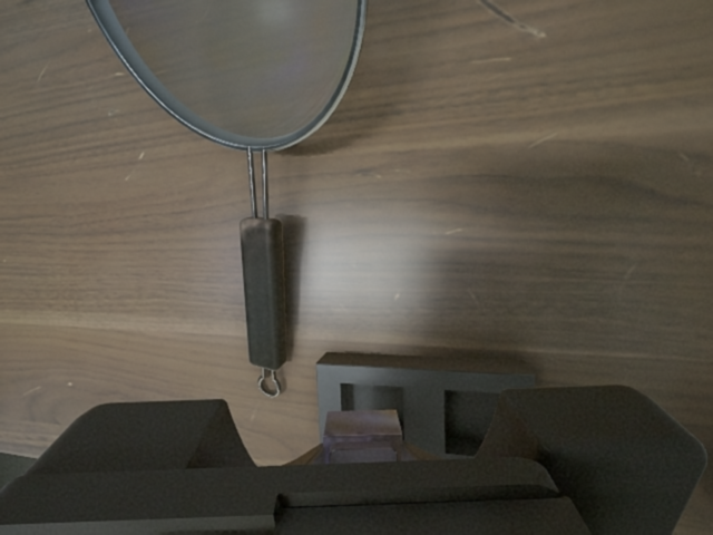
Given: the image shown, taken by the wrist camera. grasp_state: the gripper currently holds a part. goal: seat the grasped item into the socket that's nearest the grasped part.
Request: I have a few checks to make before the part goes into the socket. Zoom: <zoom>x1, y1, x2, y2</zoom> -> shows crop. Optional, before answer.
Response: <zoom>280, 340, 450, 510</zoom>
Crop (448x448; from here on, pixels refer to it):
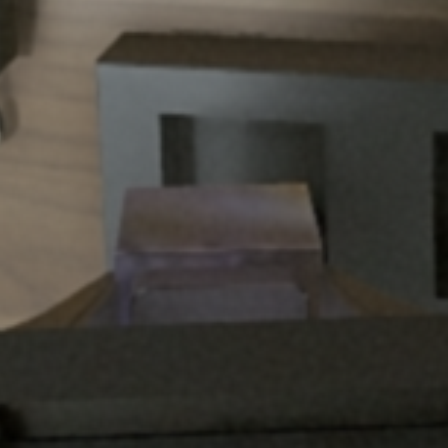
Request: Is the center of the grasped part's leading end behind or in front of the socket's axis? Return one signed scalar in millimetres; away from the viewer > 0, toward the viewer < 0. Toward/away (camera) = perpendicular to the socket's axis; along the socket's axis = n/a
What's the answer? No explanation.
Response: 0
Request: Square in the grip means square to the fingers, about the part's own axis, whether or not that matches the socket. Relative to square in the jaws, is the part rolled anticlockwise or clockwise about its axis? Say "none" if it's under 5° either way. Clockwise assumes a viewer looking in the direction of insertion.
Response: none
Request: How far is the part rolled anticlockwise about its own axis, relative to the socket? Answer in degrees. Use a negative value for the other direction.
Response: -1
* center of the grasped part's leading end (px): [216, 271]
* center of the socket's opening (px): [242, 198]
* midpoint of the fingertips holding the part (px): [210, 291]
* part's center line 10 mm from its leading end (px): [218, 308]
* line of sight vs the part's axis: 33°
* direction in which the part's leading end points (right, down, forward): [-0.01, -0.10, 1.00]
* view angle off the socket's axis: 31°
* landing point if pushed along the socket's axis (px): [242, 200]
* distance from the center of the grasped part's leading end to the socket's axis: 0 mm
